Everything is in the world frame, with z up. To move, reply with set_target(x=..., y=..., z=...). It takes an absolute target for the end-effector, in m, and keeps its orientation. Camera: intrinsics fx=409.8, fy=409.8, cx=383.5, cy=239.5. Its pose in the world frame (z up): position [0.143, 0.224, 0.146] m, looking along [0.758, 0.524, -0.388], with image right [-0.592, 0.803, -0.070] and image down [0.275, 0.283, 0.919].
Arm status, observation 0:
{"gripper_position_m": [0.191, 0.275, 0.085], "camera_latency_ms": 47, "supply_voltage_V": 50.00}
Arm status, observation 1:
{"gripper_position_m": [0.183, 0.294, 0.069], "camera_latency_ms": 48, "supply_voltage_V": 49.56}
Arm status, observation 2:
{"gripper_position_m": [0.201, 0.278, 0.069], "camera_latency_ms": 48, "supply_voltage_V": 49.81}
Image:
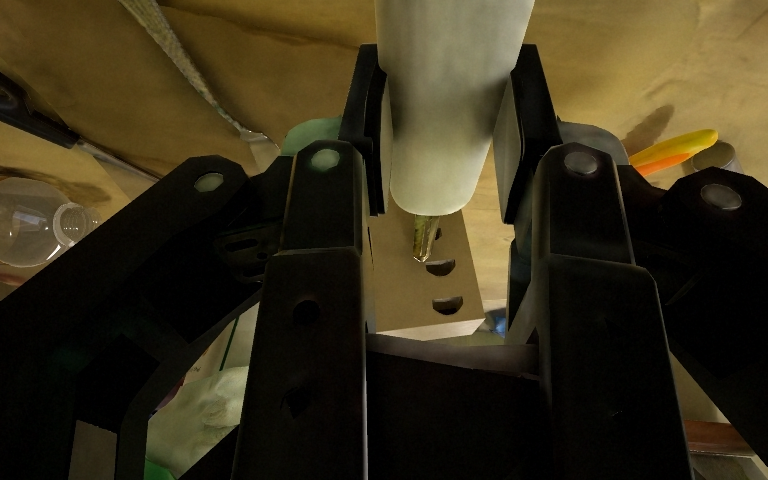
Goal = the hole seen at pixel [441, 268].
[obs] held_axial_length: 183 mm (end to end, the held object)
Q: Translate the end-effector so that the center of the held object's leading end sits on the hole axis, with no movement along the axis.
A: set_target(x=0.195, y=0.286, z=0.072)

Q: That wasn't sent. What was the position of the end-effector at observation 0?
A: [0.191, 0.275, 0.085]

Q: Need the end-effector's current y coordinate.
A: 0.278 m
